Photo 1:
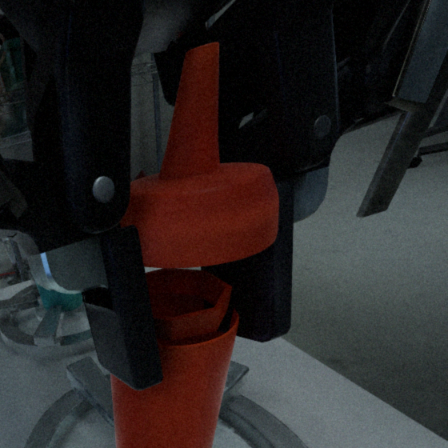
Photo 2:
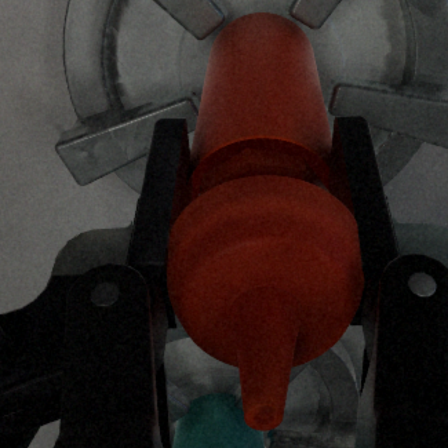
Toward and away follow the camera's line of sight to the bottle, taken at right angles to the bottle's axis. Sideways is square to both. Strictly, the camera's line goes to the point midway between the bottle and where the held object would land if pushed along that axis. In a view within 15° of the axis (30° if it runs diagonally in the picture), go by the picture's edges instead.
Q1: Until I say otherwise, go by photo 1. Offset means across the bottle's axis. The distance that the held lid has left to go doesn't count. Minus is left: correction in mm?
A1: -1.9 mm
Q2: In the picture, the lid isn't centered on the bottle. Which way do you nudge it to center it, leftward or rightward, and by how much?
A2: Leftward, 1.9 mm
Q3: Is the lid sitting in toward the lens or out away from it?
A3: in
